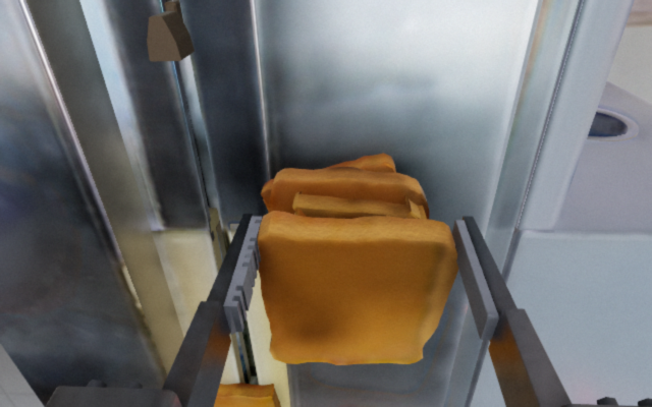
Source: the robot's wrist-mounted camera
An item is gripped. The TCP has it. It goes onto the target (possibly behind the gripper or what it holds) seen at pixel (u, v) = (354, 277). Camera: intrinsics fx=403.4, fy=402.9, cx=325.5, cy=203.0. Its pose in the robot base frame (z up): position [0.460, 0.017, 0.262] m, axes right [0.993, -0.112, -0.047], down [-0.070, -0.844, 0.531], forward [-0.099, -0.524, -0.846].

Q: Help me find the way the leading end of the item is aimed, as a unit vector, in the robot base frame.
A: [0.01, 0.16, -0.99]
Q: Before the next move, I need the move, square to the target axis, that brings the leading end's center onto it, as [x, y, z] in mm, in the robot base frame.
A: [1.0, -3.9, 0.0]
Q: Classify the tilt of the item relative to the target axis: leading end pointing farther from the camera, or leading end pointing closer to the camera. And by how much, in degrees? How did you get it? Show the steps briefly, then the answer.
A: Leading end at [351, 288]
10 mm back along its center line: [351, 307]
If it were straight, that would be at [351, 304]
The difference has a component of 2.7 px farther from the camera
At about 1.67 px/mm, that's 2.7 / 1.67 = 1.6 mm
Its rear end leans asin(1.6 / 10) = 9° that way, so its leading end points closer to the camera
=> Closer, 9°
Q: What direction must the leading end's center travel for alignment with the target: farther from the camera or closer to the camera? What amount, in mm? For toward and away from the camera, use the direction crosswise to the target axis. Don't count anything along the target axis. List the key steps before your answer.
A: Leading end at [351, 288], target at [354, 277]
Gap along the axis ≈ 10.9 mm
Pushed straight on, it lands at [351, 271]
Its miss has a component of 6.1 px closer to the camera
Scale that way ≈ 1.6 px/mm
Offset = 6.1 / 1.6 = 3.8 mm
=> Farther, 3.8 mm
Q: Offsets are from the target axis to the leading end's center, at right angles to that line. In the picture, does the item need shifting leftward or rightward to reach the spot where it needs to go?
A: It needs shifting rightward.
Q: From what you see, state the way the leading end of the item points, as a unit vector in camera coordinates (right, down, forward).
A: [0.04, -0.66, 0.75]
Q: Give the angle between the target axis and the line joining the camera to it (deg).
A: 43°
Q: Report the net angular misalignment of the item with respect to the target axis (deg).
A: 9°
